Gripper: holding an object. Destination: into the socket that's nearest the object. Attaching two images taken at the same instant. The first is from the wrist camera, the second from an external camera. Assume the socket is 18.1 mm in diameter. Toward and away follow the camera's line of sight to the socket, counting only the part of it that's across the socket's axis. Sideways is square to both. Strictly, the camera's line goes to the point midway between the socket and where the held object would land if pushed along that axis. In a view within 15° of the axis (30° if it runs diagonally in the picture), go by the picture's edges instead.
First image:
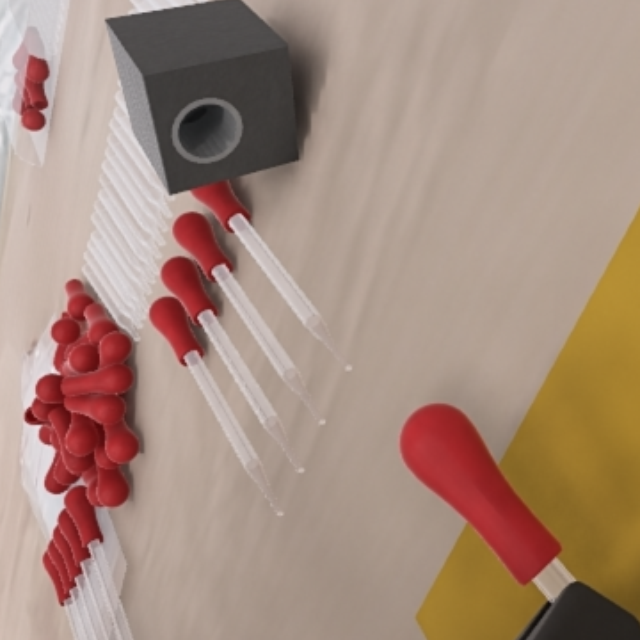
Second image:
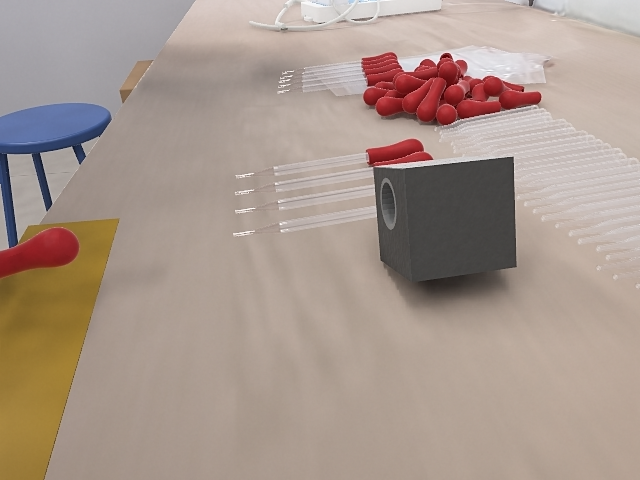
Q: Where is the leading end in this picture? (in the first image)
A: [413, 413]

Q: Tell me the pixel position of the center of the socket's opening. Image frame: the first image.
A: [208, 131]

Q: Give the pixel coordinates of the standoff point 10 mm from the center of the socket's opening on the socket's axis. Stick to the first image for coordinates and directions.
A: [218, 146]

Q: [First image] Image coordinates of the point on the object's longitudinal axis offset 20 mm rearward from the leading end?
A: [479, 492]

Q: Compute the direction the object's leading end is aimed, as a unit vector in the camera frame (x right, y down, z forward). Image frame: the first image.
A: [-0.65, -0.69, 0.32]

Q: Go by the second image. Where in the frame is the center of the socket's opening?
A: [388, 203]

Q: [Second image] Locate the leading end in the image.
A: [74, 241]

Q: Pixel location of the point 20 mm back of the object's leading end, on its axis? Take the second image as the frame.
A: [31, 255]

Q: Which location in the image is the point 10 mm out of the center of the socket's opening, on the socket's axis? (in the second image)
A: [365, 206]

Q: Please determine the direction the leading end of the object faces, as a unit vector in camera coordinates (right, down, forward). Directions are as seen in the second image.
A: [0.94, -0.27, -0.20]

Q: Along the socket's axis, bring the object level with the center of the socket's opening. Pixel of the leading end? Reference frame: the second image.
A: [387, 204]

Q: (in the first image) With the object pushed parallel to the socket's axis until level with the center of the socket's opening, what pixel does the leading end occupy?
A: [208, 132]

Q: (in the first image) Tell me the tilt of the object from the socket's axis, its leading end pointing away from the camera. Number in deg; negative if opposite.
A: -21.4

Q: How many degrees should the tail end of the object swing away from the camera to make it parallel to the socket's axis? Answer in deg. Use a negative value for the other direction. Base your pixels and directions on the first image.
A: -21.4
